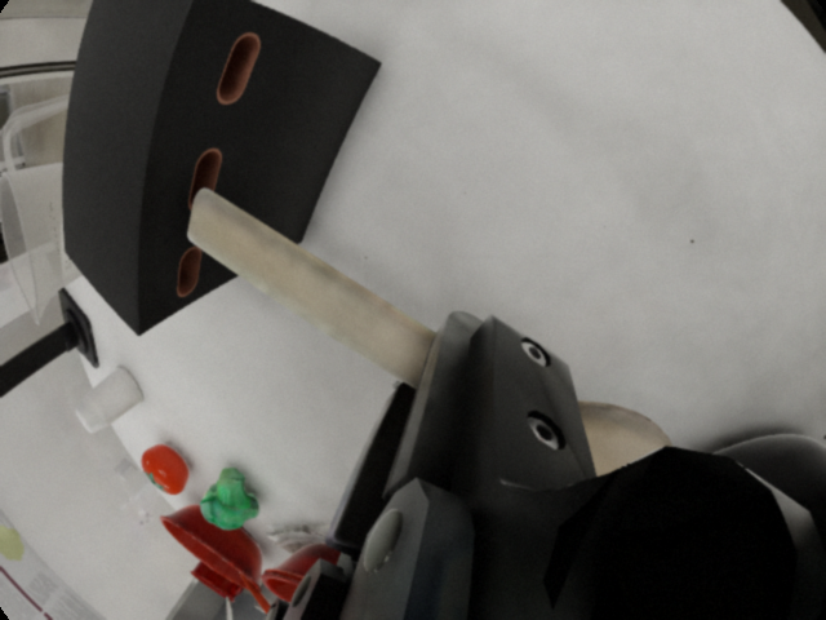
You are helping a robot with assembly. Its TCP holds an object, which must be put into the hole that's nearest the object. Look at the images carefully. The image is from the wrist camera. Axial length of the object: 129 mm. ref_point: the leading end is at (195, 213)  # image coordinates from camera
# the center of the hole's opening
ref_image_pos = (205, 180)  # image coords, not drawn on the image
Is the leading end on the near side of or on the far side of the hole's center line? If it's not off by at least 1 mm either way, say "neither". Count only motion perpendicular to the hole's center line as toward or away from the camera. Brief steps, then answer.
Leading end at (195, 213), hole at (205, 180)
Gap along the axis ≈ 8.2 mm
Pushed straight in, it lands at (174, 198)
Its miss has a component of 16.3 px to the near side
Scale that way ≈ 2.65 px/mm
Offset = 16.3 / 2.65 = 6.2 mm
So: Near side
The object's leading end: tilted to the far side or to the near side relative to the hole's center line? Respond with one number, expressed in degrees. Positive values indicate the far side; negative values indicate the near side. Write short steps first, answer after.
If it were straight, the object would be seen about 51° from end-on
It's seen about 55° from end-on
Its tail end leans 55 - 51 = 4° to the far side, so its leading end points to the near side
So: -4
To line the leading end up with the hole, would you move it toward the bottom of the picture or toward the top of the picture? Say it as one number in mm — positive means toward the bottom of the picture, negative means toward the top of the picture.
-7.2
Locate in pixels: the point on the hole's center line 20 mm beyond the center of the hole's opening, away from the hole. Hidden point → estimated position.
(262, 217)
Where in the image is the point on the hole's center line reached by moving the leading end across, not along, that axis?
(226, 194)
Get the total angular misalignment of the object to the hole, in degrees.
3
